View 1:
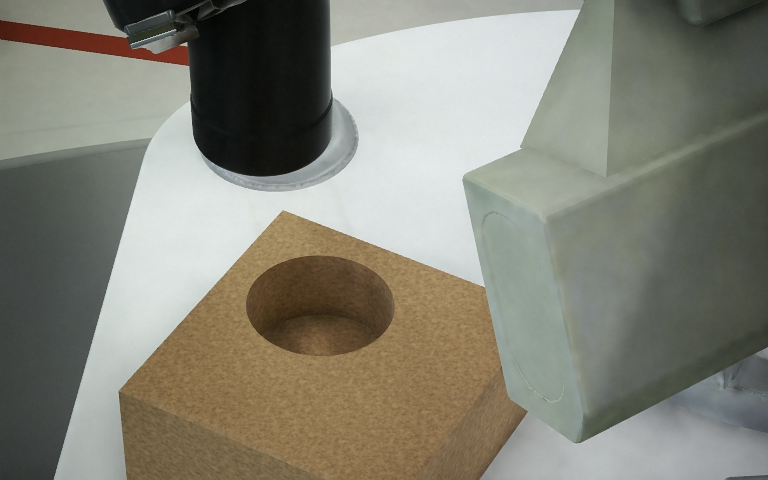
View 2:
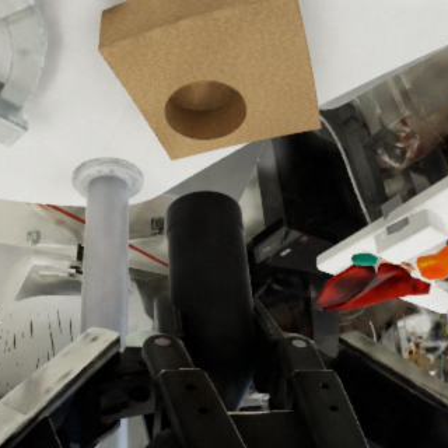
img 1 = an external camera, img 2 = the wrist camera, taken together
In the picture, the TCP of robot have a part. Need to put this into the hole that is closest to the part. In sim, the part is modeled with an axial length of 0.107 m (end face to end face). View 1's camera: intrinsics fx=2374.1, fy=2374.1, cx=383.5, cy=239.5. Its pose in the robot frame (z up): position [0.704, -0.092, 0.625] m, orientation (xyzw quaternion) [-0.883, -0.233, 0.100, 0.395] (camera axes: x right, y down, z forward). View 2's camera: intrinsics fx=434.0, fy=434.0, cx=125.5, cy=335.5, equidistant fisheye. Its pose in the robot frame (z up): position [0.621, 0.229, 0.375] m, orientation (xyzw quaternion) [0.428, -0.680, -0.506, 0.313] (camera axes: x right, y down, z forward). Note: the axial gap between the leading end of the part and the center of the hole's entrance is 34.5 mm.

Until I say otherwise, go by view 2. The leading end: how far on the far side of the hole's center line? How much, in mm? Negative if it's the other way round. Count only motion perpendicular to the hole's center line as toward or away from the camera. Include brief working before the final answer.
View 2: leading end at [203, 211], hole at [205, 112]
View 1: leading end at [263, 136], hole at [320, 304]
Let g be the gap along the axis, d the offset away from view 2's camera, and s the offset to the right in view 2
s ≈ -5.9 mm
In view 2 it looks 40.8 mm out along the axis: 0.69 g + 0.72 d + 0.02 s = 40.8
In view 1 it looks -12.8 mm across the axis (right is positive): -0.72 d - 0.7 s = -12.8
Solving: g = 34.8 mm, d = 23.5 mm
Answer: 23.5

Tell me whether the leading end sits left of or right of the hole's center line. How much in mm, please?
left, 5.9 mm

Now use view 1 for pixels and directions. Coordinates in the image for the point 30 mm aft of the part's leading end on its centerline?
[258, 32]

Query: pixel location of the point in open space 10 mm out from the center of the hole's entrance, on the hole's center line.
[319, 273]

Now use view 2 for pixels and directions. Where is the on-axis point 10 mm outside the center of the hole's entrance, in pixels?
[208, 128]

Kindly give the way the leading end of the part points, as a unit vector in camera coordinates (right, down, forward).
[0.00, -0.96, 0.29]

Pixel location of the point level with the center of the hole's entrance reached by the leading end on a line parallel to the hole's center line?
[197, 149]

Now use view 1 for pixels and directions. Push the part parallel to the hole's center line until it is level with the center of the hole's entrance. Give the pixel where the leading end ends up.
[266, 246]

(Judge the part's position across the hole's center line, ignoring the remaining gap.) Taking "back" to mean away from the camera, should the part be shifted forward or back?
forward

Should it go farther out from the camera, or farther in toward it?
Farther in toward the camera, 20.8 mm.
